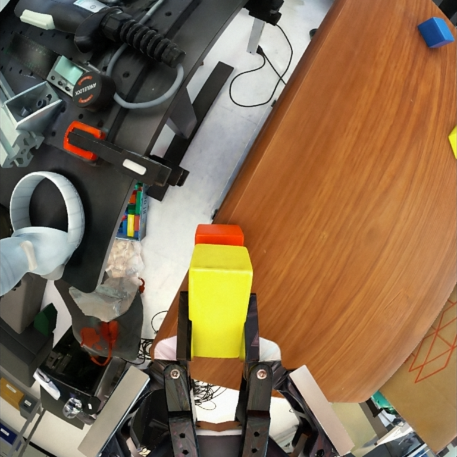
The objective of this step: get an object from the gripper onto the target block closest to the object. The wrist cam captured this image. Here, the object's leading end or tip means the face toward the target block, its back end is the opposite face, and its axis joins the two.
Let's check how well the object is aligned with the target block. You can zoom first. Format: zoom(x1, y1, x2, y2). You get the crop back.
zoom(130, 210, 300, 380)
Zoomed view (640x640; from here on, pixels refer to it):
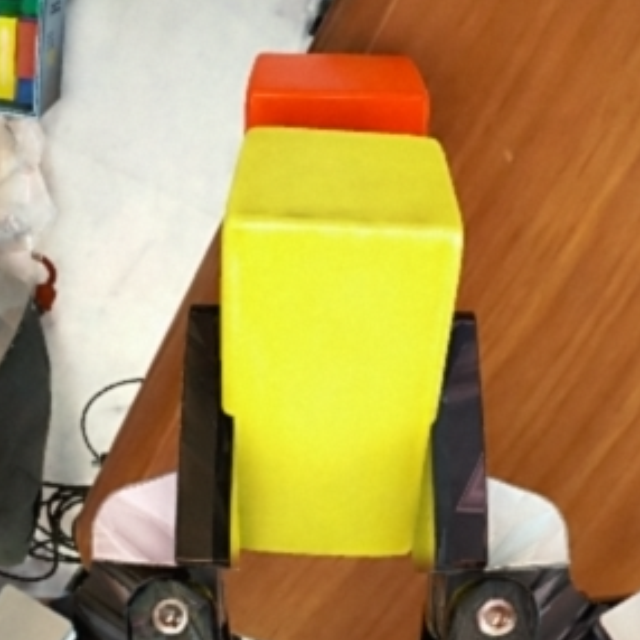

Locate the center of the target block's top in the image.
(331, 265)

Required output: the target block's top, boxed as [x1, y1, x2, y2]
[241, 89, 431, 410]

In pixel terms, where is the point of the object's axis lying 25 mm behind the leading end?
(331, 398)

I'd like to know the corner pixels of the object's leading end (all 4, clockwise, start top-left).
(245, 121), (441, 133), (401, 437), (240, 429)

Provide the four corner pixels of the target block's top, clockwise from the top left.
(241, 89), (431, 94), (408, 410), (245, 408)

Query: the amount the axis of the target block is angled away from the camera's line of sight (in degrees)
27°

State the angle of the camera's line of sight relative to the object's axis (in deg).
34°

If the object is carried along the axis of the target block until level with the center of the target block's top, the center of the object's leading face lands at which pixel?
(330, 281)

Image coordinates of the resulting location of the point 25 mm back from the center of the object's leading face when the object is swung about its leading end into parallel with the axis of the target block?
(335, 386)

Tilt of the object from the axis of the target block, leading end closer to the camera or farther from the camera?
closer

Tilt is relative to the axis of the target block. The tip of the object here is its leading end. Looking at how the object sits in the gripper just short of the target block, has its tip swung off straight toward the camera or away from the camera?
Its tip has swung 5° toward the camera.

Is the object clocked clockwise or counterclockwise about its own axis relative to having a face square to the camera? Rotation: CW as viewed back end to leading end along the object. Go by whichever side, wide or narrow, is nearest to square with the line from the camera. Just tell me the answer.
clockwise

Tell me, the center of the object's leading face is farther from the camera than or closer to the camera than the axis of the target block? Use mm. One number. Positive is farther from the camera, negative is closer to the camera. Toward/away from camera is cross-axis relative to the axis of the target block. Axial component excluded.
3.1

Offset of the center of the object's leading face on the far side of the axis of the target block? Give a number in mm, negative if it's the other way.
3.1

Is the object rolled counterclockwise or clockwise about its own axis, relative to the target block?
clockwise

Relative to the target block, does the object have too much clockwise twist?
Yes.
